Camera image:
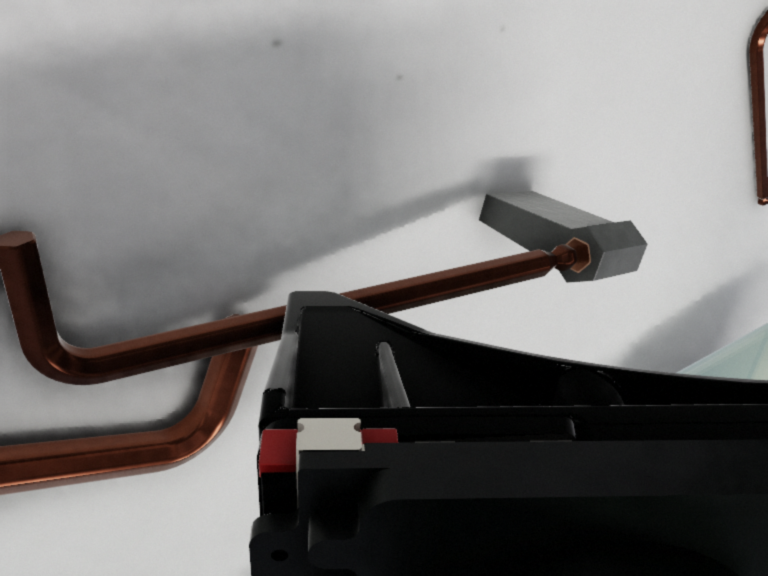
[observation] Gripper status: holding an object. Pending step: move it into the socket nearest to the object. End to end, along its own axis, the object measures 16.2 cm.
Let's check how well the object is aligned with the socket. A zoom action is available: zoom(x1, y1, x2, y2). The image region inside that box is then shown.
zoom(500, 220, 600, 320)
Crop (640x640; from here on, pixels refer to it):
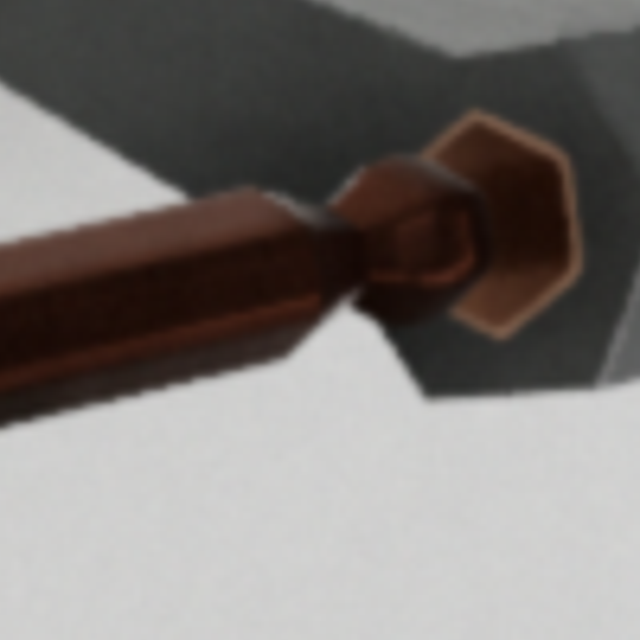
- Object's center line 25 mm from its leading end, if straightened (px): (168, 282)
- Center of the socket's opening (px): (487, 225)
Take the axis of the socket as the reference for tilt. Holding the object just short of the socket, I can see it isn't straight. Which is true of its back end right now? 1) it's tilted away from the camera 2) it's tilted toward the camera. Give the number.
1
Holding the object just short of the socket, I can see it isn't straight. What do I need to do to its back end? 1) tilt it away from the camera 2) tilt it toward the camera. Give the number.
2
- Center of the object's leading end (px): (466, 228)
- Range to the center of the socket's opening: 24.0 cm
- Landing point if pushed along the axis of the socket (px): (484, 225)
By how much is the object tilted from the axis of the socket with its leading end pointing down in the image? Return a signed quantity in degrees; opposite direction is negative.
-1.9
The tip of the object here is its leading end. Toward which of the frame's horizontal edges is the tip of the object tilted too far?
Toward the top edge
